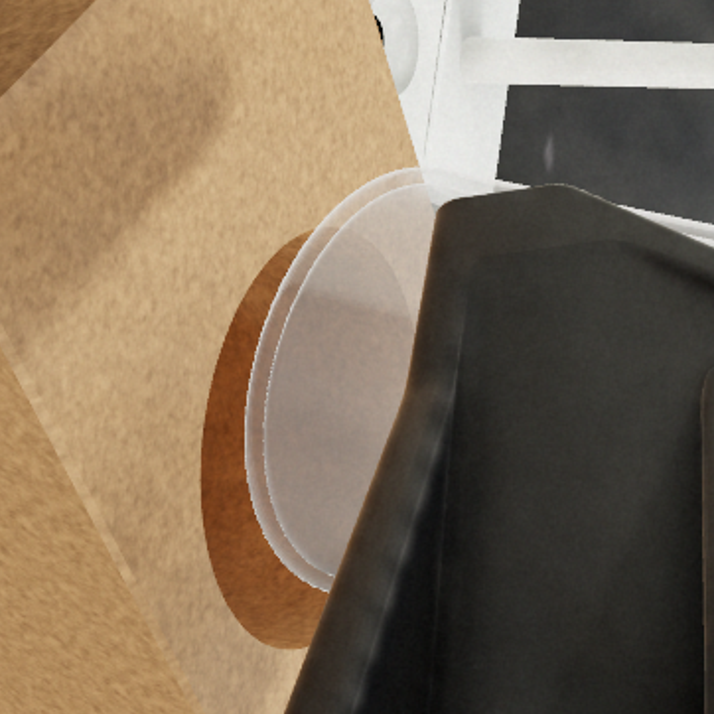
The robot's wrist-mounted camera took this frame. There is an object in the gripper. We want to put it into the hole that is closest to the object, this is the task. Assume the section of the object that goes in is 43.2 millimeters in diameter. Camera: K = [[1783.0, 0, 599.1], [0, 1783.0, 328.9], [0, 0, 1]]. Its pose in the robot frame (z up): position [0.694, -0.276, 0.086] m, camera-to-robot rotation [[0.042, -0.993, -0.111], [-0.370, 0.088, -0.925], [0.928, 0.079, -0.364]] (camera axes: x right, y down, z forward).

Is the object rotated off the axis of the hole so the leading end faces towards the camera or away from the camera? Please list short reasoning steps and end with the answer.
If it were straight, the object would be seen about 61° from end-on
It's seen about 58° from end-on
Its back end leans 61 - 58 = 3° towards the camera, so its leading end points away from the camera
Answer: away
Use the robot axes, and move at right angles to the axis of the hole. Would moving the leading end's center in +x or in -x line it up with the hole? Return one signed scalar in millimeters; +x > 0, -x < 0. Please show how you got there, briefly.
Move down in the image ≈ 6.9 mm, along [-0.98, 0.18, 0.00]
Move away from the camera ≈ 5.1 mm, along [-0.18, -0.98, 0.00]
x: 6.9 × -0.98 + 5.1 × -0.18 = -7.7 mm
Answer: -7.7
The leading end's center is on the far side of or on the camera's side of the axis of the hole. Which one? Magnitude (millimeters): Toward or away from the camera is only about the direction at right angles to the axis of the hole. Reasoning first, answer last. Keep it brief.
Leading end at x=366, y=373, hole at x=322, y=437
Gap along the axis ≈ 7.1 mm
Pushed straight in, it lands at x=305, y=367
Its miss has a component of 25.0 px towards the camera
Scale that way ≈ 4.94 px/mm
Offset = 25.0 / 4.94 = 5.1 mm
Answer: 5.1 mm to the camera's side
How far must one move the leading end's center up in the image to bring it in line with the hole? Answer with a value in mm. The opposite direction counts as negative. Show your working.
Leading end at x=366, y=373, hole at x=322, y=437
Gap along the axis ≈ 7.1 mm
Pushed straight in, it lands at x=305, y=367
Its miss has a component of 67.6 px up in the image
Scale that way ≈ 9.74 px/mm
Offset = 67.6 / 9.74 = 6.9 mm
Answer: -6.9
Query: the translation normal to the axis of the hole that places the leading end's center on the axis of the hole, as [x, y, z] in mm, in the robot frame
[-7.7, -3.7, 0.0]
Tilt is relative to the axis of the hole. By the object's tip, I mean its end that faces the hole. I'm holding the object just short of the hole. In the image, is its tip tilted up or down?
Up
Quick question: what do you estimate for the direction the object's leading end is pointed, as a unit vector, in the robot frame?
[0.13, -0.09, -0.99]
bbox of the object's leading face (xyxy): [232, 169, 477, 574]
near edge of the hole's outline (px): x=203, y=428
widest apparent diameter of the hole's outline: 426 px
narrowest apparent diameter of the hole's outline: 214 px
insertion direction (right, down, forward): [-0.93, -0.08, 0.36]
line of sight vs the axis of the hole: 60 degrees
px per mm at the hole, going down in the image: 9.6
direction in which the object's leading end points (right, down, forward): [-0.88, -0.21, 0.43]
